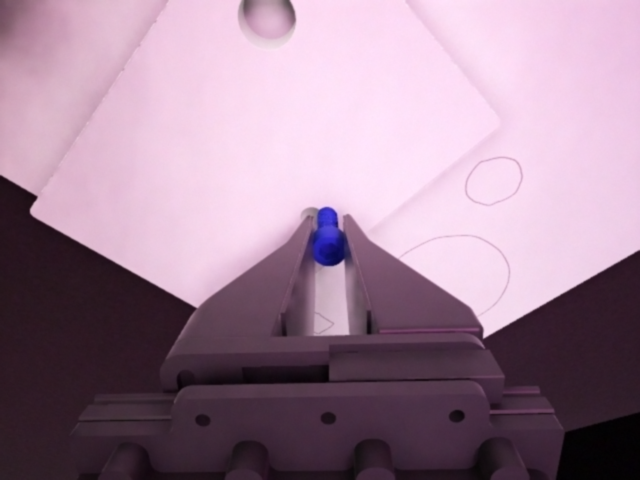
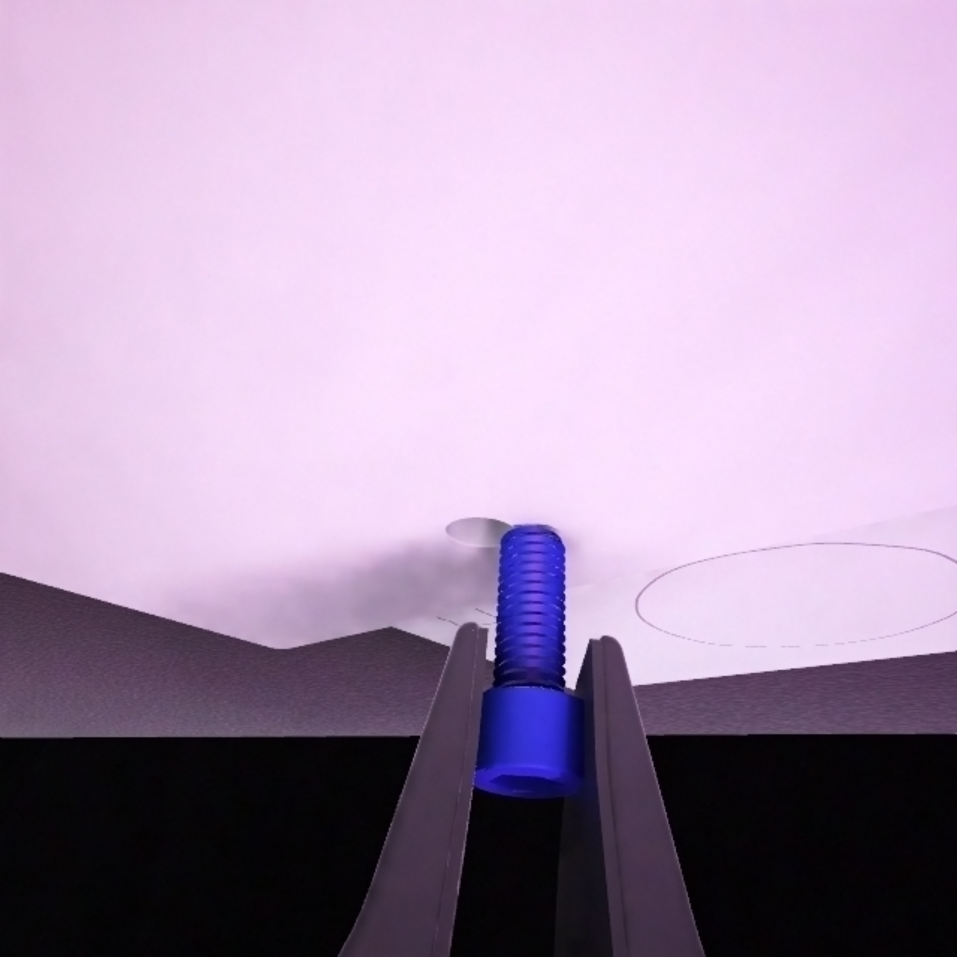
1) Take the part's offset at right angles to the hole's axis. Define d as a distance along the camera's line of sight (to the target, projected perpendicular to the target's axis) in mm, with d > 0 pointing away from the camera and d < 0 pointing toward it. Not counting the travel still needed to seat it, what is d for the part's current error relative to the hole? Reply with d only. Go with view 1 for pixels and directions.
-1.1
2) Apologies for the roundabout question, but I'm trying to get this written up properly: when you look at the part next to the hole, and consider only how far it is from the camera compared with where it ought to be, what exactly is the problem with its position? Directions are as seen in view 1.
It's too close to the camera
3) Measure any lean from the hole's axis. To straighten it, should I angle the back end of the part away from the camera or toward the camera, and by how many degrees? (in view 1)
Away from the camera, 8 degrees
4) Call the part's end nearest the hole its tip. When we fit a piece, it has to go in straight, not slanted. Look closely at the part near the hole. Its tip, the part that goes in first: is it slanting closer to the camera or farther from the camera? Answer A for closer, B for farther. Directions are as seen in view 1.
B
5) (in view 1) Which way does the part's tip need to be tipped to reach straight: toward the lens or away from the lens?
Toward the lens, by 8°.
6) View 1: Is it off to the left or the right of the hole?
right
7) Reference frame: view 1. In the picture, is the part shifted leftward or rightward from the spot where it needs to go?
It's shifted rightward.
